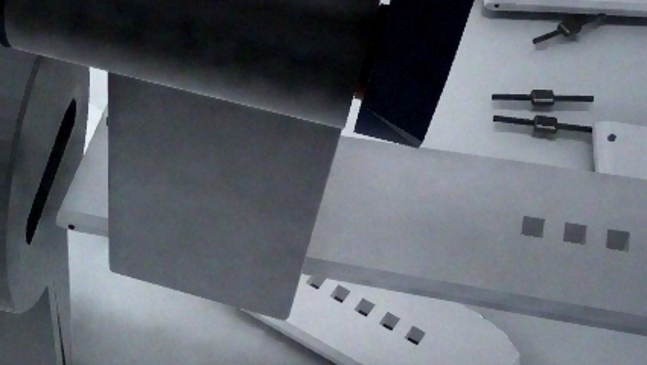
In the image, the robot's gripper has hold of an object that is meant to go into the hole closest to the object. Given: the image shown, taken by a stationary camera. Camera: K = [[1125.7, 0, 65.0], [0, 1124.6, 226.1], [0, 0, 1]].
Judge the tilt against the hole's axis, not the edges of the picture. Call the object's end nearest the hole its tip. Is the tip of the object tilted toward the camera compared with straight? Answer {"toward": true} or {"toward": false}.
{"toward": false}

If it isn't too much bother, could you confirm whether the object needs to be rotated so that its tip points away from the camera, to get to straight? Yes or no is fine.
No

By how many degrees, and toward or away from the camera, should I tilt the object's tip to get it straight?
7 degrees, toward the camera.

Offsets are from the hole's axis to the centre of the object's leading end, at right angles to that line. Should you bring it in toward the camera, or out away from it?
In toward the camera

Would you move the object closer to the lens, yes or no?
Yes

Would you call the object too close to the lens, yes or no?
No

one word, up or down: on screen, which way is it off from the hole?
up

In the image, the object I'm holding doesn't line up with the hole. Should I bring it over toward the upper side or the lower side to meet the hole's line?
lower

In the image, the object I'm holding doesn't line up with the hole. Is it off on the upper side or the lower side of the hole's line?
upper
